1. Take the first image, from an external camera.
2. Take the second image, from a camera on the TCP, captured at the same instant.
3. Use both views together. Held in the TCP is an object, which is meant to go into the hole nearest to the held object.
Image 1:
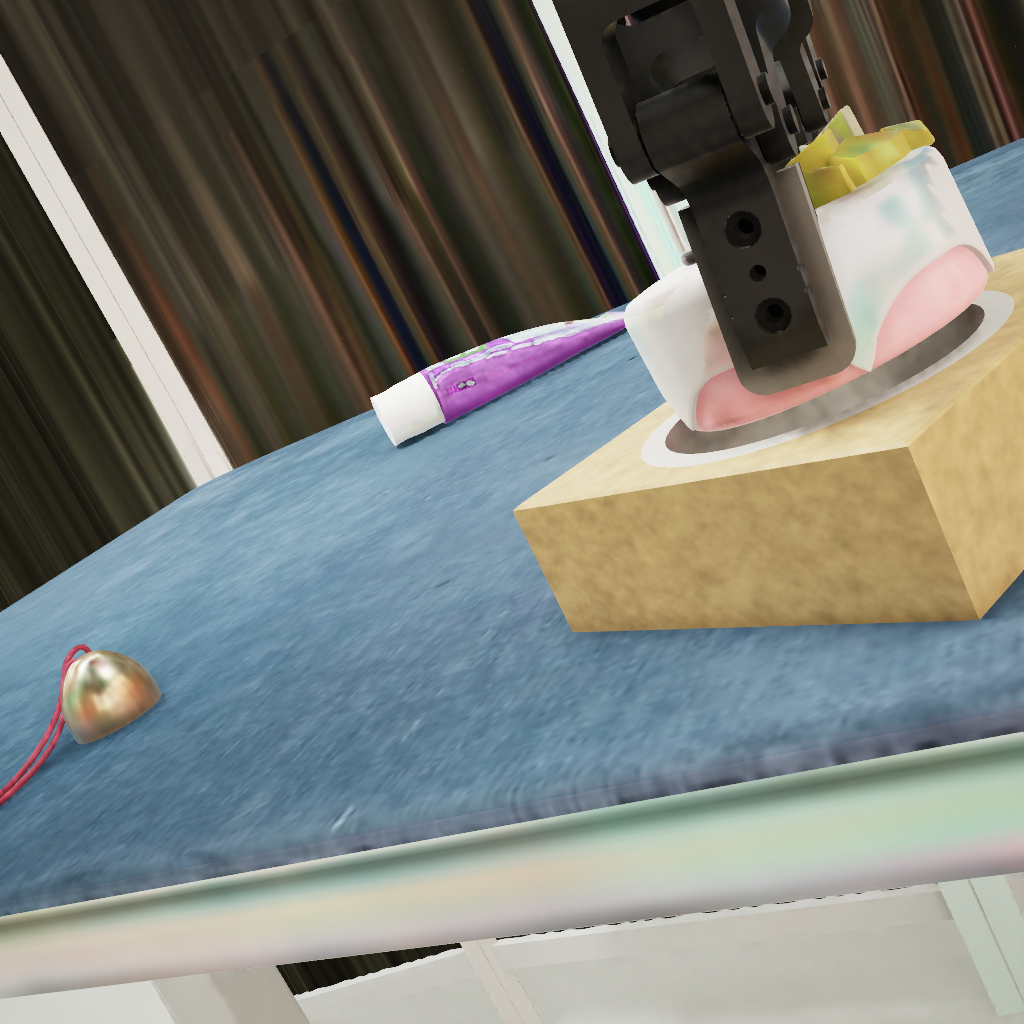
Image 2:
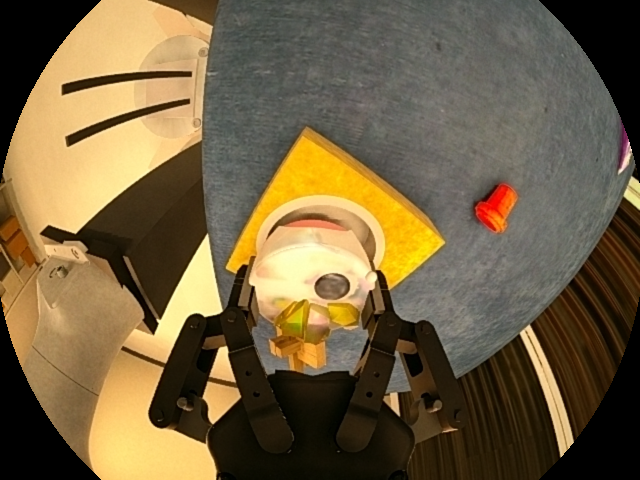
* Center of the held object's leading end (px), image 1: (833, 355)
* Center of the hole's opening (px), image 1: (817, 376)
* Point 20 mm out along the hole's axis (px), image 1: (781, 292)
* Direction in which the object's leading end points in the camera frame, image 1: [0.49, 0.86, 0.17]
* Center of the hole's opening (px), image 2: (320, 254)
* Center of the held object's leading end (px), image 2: (311, 264)
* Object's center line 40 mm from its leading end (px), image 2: (311, 314)
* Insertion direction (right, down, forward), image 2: [0.00, -0.61, 0.79]
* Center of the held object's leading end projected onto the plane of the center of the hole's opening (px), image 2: (311, 260)
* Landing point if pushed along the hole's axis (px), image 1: (841, 373)
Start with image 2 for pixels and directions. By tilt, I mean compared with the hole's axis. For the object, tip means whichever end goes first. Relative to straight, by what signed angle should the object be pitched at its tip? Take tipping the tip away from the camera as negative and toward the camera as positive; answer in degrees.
+4.0°
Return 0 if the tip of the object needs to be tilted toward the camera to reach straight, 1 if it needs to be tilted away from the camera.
0
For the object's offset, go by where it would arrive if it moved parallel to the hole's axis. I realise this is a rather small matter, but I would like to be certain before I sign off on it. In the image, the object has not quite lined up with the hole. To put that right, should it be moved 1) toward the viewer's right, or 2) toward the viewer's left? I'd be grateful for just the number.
1
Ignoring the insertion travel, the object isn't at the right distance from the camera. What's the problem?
It's too far from the camera.
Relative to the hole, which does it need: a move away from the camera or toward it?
toward
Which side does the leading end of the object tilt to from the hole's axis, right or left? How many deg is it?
Left, 1.4°
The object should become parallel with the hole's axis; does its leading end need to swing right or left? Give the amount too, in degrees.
Right, 1.4°
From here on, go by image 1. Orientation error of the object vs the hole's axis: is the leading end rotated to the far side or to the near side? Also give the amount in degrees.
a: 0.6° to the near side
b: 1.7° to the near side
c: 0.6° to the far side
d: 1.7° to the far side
b
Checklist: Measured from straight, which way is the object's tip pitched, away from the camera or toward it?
The tip is pitched 1.7° toward the camera.
